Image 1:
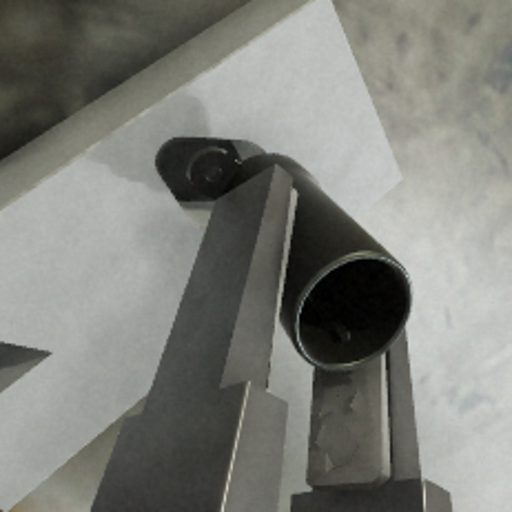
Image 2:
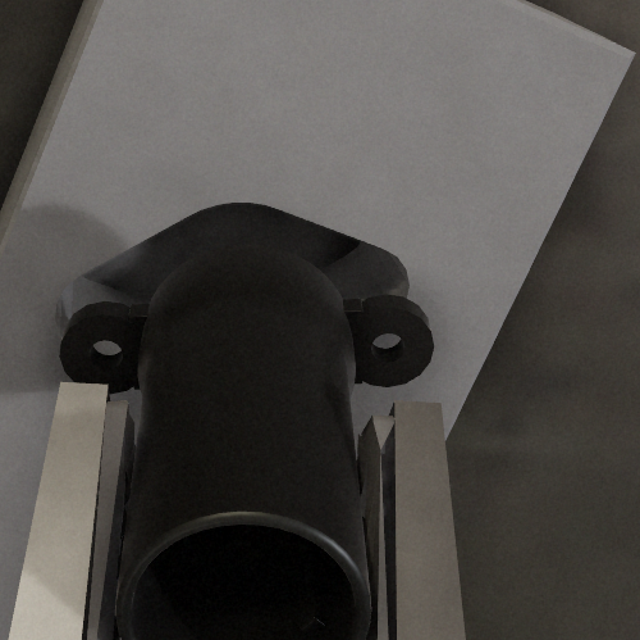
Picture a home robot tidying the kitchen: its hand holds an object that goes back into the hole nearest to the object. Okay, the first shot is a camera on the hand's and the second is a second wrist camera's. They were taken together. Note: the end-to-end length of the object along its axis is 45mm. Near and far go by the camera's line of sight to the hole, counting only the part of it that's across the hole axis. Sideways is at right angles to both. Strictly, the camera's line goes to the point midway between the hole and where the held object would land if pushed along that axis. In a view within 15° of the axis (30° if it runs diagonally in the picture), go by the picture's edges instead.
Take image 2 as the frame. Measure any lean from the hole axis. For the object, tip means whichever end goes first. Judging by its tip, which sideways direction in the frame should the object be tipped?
Left

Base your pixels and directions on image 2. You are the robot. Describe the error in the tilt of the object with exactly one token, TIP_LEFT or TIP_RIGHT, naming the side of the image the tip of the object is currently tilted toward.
TIP_RIGHT

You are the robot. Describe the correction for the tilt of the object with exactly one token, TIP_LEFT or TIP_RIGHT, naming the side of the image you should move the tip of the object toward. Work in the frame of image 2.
TIP_LEFT

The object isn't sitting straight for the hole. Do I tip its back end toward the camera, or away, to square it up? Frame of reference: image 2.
Toward

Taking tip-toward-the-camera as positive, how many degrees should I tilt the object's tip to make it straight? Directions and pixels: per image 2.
-6 degrees

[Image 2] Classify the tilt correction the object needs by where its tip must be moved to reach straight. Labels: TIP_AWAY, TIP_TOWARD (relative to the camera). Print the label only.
TIP_AWAY

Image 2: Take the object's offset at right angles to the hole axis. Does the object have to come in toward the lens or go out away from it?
out

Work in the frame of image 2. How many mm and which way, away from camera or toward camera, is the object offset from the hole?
2 mm toward the camera.
